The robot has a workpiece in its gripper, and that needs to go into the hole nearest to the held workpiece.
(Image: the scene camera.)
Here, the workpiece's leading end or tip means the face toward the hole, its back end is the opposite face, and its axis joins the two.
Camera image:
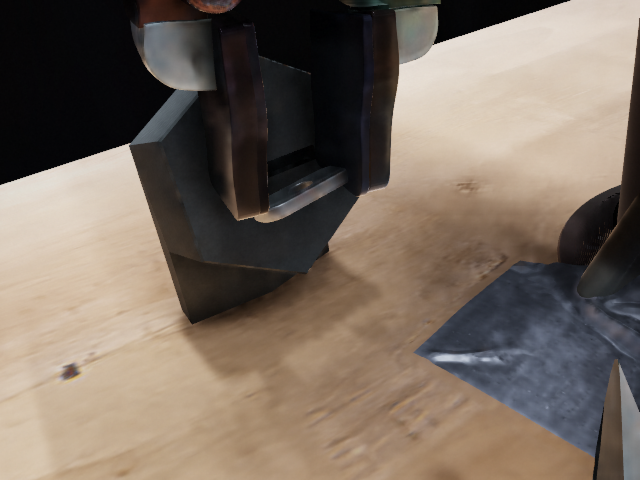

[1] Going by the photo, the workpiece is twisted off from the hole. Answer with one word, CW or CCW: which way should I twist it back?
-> CW
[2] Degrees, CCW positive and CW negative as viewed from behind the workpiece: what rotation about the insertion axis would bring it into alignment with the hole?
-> -5°
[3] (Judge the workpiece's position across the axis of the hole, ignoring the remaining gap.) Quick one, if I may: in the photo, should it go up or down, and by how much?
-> Up, 5 mm
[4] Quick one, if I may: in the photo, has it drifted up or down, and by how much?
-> Down, 5 mm
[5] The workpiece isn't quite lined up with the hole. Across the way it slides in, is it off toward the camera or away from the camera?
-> toward
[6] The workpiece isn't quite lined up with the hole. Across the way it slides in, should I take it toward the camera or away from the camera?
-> away
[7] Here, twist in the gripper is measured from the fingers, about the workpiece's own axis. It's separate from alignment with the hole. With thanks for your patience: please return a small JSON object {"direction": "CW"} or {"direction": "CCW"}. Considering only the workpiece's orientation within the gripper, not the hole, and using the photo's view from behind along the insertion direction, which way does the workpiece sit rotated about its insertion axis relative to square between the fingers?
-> {"direction": "CCW"}
